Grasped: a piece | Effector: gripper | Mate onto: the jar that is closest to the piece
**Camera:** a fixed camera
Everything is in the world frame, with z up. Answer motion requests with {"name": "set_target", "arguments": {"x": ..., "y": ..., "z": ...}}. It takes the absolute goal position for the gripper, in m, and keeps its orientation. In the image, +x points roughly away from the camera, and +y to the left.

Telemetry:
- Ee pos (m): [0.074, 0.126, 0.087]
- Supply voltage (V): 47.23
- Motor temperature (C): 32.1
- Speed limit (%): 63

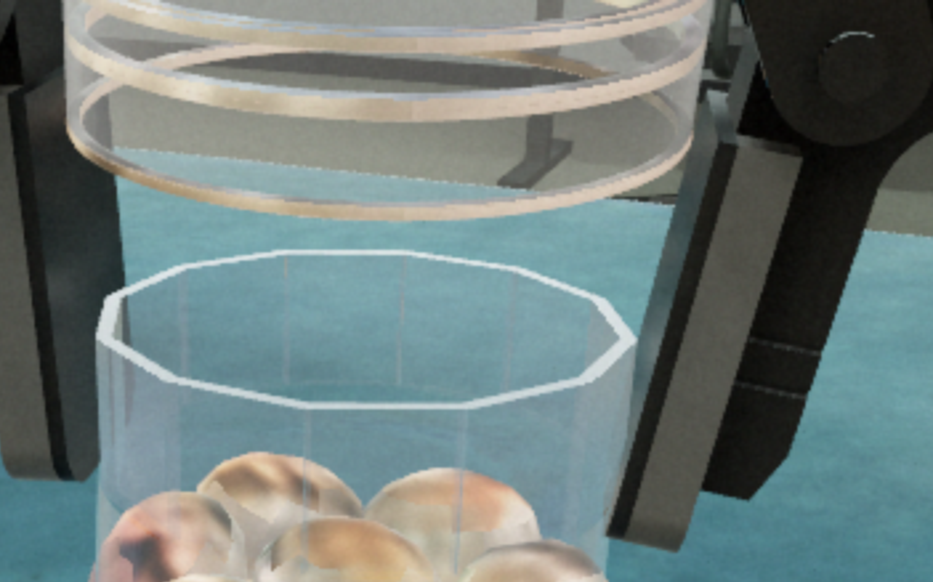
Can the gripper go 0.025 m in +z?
{"name": "set_target", "arguments": {"x": 0.074, "y": 0.126, "z": 0.112}}
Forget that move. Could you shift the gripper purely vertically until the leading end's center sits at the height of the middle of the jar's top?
{"name": "set_target", "arguments": {"x": 0.074, "y": 0.126, "z": 0.070}}
